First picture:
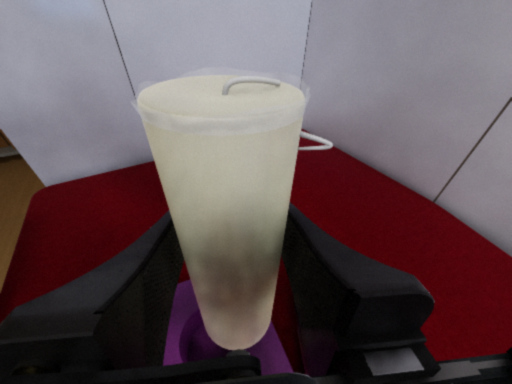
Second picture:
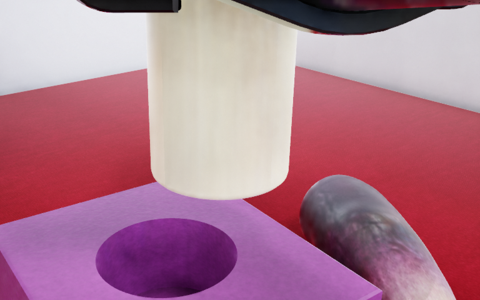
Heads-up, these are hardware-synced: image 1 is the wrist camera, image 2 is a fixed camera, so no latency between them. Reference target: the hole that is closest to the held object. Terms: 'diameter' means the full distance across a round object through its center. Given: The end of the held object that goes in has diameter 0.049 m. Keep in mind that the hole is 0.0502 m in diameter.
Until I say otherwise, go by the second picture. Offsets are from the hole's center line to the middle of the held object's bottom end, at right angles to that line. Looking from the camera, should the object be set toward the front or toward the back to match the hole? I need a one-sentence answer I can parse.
It should be set toward the front.

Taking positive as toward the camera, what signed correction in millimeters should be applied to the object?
+10.8 mm

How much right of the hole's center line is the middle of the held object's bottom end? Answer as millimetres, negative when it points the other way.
19.0

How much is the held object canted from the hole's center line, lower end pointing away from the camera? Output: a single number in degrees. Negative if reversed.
-1

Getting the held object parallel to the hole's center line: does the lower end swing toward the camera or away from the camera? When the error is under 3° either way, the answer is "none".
none

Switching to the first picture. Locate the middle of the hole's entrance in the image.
(212, 336)

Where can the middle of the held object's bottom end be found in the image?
(237, 311)

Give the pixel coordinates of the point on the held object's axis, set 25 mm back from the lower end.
(236, 294)

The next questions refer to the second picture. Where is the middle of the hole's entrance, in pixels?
(167, 253)

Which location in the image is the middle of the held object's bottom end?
(220, 171)

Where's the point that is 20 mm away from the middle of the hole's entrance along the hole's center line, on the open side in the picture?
(166, 204)

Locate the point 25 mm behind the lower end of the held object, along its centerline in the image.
(220, 105)

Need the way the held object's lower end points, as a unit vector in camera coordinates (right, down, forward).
[-0.03, 0.93, 0.37]

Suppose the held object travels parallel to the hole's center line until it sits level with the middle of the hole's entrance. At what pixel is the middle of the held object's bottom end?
(219, 236)

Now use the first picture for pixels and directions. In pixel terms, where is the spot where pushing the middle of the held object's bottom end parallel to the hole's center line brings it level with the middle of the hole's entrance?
(238, 325)

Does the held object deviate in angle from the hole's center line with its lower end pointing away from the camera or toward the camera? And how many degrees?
toward, 1°
